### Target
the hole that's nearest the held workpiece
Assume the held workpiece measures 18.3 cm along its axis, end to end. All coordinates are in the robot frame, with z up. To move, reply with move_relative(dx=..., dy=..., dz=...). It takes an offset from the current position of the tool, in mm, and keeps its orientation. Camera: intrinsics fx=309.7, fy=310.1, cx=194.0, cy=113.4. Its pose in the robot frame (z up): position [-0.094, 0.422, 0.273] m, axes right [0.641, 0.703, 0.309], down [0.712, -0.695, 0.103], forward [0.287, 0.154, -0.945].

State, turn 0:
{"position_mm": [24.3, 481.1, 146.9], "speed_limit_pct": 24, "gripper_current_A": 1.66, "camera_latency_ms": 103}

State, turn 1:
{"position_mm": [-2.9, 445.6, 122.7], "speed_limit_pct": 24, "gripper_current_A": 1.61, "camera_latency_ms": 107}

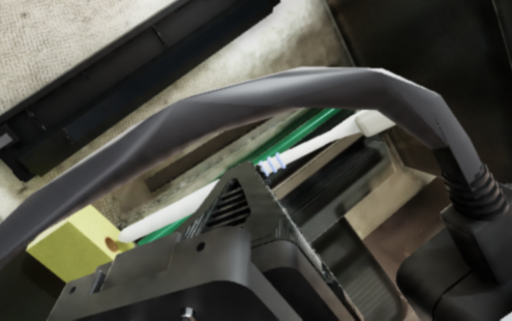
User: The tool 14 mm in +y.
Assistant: move_relative(dx=0.0, dy=14.0, dz=0.0)
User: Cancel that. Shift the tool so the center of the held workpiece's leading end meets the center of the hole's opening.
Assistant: move_relative(dx=-0.8, dy=-6.7, dz=-2.1)
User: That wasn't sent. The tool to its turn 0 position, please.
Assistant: move_relative(dx=27.2, dy=35.5, dz=24.2)
